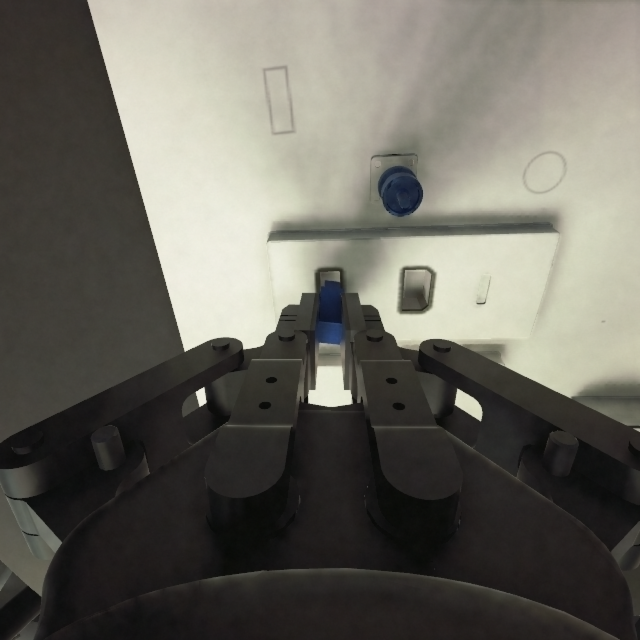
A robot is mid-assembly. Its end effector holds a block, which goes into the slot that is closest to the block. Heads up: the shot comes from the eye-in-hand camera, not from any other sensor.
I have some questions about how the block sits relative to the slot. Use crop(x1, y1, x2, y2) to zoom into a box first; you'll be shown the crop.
crop(270, 240, 370, 340)
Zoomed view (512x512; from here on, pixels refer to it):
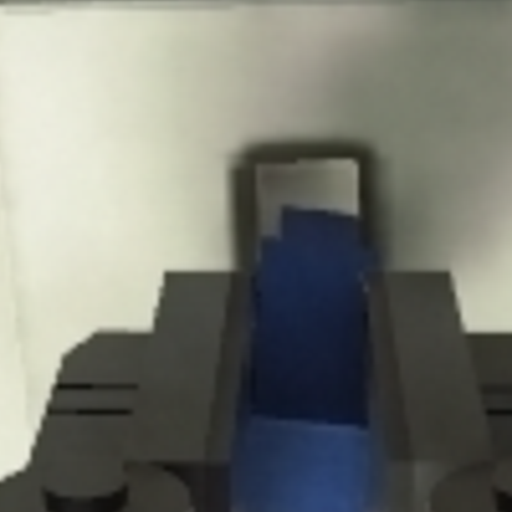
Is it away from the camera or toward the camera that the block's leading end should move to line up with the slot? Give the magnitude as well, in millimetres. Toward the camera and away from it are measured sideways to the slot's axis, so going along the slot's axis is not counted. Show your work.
Leading end at [308, 304], slot at [310, 269]
Gap along the axis ≈ 3.2 mm
Pushed straight in, it lands at [308, 285]
Its miss has a component of 15.8 px away from the camera
Scale that way ≈ 10.37 px/mm
Offset = 15.8 / 10.37 = 1.5 mm
Final answer: toward, 1.5 mm
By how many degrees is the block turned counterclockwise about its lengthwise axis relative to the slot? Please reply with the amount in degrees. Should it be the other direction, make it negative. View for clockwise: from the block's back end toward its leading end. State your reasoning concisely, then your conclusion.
Across its leading end, its midline runs from [270, 301] to [346, 307]
Matched to the slot, that would run from [270, 304] to [346, 303]
So it's rolled about 6° clockwise
Final answer: -6
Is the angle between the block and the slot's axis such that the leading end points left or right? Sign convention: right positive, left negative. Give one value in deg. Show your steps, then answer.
Leading end at [308, 304]
20 mm back along its center line: [308, 432]
If it were straight, that would be at [307, 435]
The difference has a component of 0.2 px right
At about 13.31 px/mm, that's 0.2 / 13.31 = 0.0 mm
Its back end leans asin(0.0 / 20) = 0° that way
Final answer: 0
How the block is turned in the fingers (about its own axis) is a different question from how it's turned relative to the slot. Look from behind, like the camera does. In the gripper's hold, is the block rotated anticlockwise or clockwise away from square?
It's rotated clockwise by 5 degrees.
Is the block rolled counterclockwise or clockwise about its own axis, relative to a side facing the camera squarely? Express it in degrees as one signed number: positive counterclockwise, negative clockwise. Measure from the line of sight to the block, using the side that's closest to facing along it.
-5
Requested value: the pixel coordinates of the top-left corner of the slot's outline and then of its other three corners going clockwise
[255, 164], [360, 163], [360, 368], [262, 369]
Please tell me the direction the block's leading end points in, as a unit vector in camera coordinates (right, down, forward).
[0.03, -0.53, 0.85]
